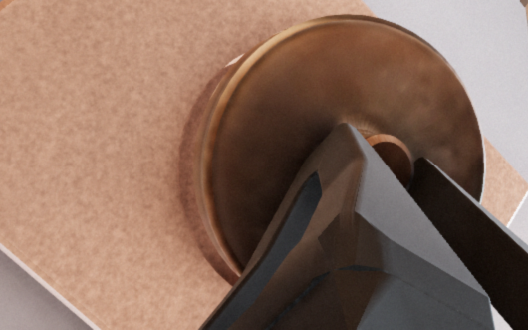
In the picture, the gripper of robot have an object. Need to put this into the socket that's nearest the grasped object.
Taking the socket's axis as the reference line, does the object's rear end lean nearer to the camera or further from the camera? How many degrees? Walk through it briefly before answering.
Leading end at (335, 163)
10 mm back along its center line: (351, 166)
If it were straight, that would be at (355, 159)
The difference has a component of 5.0 px nearer to the camera
At about 3.79 px/mm, that's 5.0 / 3.79 = 1.3 mm
Its rear end leans asin(1.3 / 10) = 7° that way, so its leading end points further from the camera
Answer: 7° nearer
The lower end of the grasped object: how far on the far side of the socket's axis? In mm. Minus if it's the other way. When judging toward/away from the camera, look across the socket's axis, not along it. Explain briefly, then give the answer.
Leading end at (335, 163), socket at (310, 170)
Gap along the axis ≈ 14.1 mm
Pushed straight in, it lands at (310, 169)
Its miss has a component of 0.2 px further from the camera
Scale that way ≈ 3.46 px/mm
Offset = 0.2 / 3.46 = 0.1 mm
Answer: 0.1
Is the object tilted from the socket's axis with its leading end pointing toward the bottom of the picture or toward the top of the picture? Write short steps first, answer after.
Leading end at (335, 163)
10 mm back along its center line: (351, 166)
If it were straight, that would be at (355, 159)
The difference has a component of 5.8 px toward the bottom of the picture
At about 4.39 px/mm, that's 5.8 / 4.39 = 1.3 mm
Its rear end leans asin(1.3 / 10) = 7° that way, so its leading end points toward the top of the picture
Answer: up
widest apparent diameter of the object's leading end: 287 px
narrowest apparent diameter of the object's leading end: 264 px
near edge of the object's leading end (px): (193, 192)
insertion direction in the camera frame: [-0.47, 0.20, 0.86]
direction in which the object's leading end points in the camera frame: [-0.38, 0.05, 0.93]
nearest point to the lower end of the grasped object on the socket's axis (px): (335, 165)
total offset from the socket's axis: 0.4 mm
